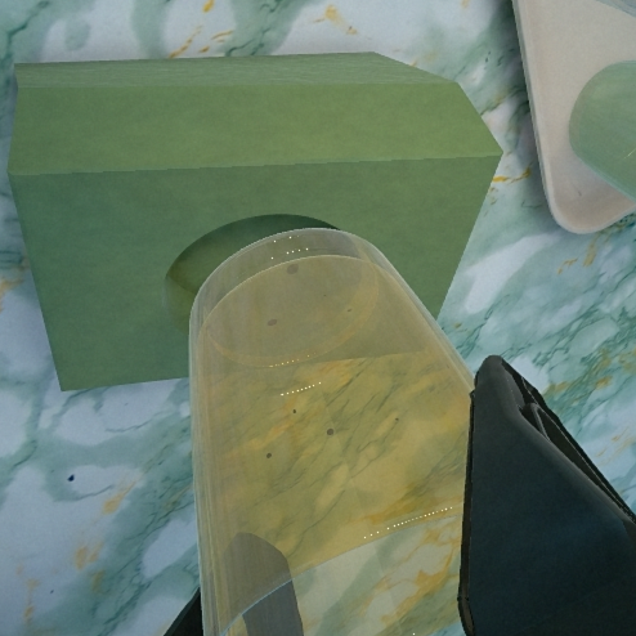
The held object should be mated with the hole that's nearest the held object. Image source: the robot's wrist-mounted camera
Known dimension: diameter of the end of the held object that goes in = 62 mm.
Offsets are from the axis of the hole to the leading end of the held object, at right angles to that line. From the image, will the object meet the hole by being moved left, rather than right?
Yes
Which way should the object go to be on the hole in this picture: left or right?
left
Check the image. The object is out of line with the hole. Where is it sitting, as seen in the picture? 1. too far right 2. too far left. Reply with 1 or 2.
1
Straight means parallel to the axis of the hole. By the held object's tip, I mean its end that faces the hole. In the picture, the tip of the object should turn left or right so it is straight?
right
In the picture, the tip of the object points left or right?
left
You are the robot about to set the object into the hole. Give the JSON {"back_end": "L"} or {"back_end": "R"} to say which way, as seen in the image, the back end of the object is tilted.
{"back_end": "R"}
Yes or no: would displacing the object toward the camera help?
No
